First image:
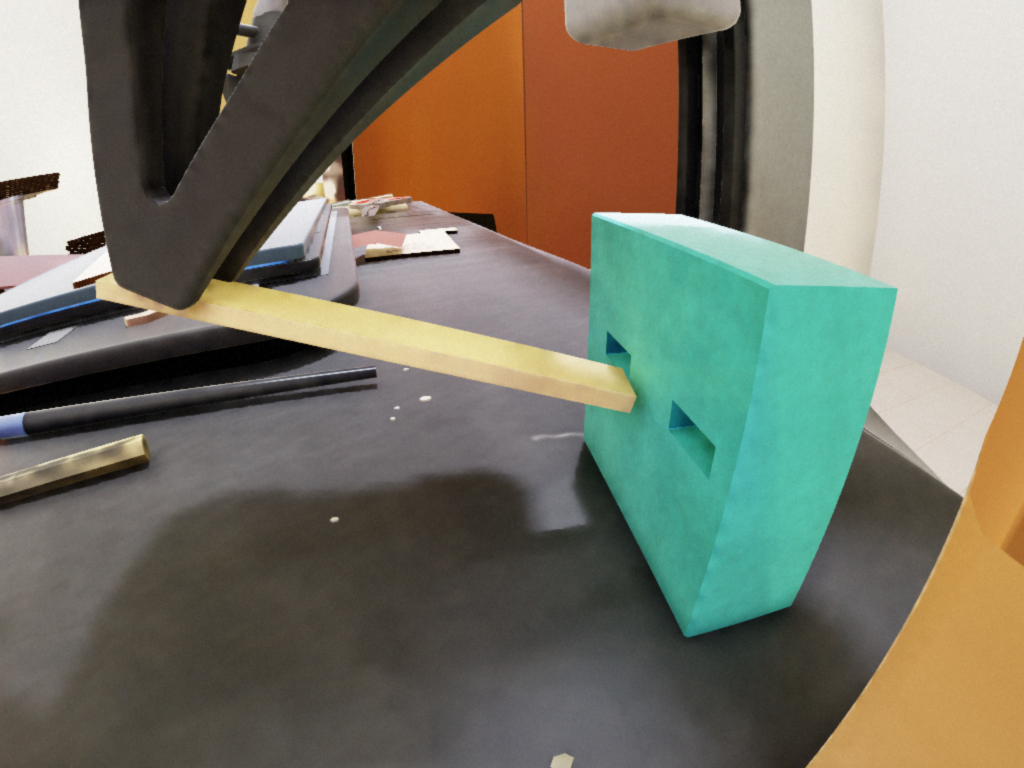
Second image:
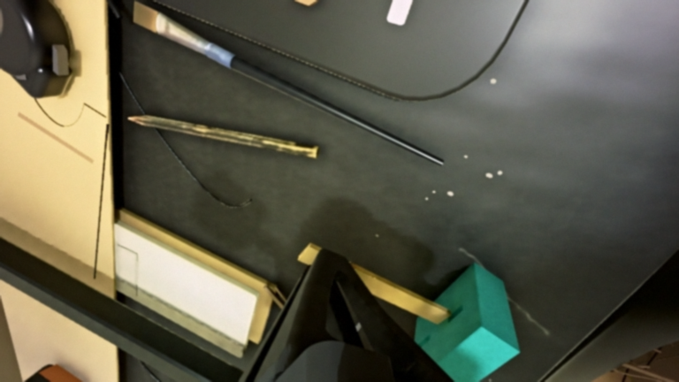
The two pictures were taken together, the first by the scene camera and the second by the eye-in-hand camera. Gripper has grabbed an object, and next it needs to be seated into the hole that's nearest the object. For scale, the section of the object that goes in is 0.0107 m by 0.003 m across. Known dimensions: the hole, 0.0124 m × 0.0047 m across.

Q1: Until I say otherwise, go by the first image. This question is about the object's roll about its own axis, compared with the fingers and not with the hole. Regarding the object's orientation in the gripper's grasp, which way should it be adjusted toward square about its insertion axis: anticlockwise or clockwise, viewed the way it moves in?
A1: Anticlockwise

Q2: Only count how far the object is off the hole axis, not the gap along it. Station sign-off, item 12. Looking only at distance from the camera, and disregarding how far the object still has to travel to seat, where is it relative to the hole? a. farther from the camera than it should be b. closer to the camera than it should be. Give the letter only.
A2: b

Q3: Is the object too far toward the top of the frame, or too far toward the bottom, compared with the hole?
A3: Too far toward the bottom

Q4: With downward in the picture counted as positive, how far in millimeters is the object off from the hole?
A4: +6.0 mm

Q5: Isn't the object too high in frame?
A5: No

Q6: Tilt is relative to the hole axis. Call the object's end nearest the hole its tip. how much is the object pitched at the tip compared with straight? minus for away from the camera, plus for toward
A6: -4°

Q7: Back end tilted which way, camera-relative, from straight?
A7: Toward the camera.

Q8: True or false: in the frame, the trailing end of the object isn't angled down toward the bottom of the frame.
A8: True
